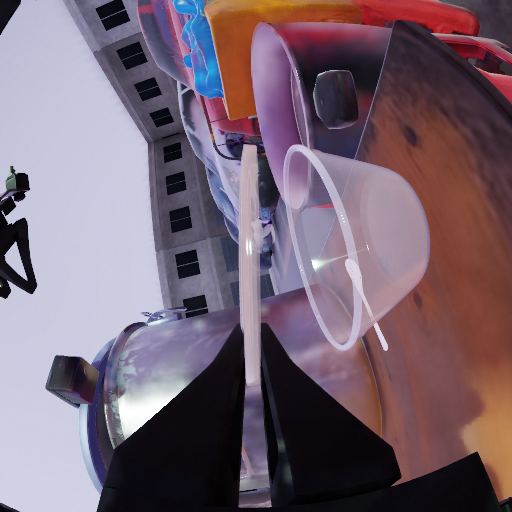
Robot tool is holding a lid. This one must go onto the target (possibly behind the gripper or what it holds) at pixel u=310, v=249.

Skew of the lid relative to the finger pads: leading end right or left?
right
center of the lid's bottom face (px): (257, 265)
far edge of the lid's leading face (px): (256, 264)
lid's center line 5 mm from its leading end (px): (249, 265)
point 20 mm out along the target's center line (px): (282, 256)
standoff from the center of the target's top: 37.7 mm
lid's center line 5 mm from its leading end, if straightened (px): (249, 266)
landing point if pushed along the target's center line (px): (315, 250)
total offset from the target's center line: 13.5 mm
